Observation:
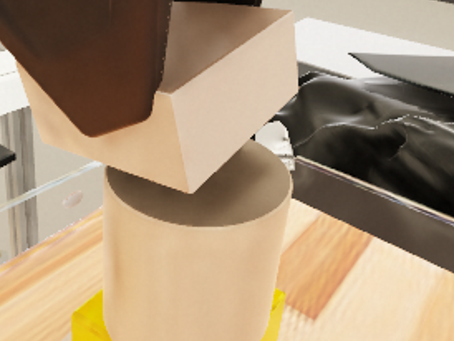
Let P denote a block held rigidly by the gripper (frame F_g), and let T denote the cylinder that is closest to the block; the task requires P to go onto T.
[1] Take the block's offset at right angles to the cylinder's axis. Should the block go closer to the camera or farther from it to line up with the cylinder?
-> Closer

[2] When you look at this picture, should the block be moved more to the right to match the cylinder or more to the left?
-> right

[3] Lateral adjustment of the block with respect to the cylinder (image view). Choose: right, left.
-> Right

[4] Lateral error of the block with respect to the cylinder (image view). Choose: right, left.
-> Left

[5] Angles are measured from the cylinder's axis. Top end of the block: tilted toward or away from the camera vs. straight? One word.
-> toward

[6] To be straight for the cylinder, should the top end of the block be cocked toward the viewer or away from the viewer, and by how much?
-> Away from the viewer, 4°

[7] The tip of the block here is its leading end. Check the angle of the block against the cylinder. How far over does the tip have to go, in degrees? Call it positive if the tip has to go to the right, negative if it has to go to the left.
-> -13°

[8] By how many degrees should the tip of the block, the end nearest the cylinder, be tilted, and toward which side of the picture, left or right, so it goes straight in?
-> 13° to the left

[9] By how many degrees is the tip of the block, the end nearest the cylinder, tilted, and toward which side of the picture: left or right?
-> 13° to the right
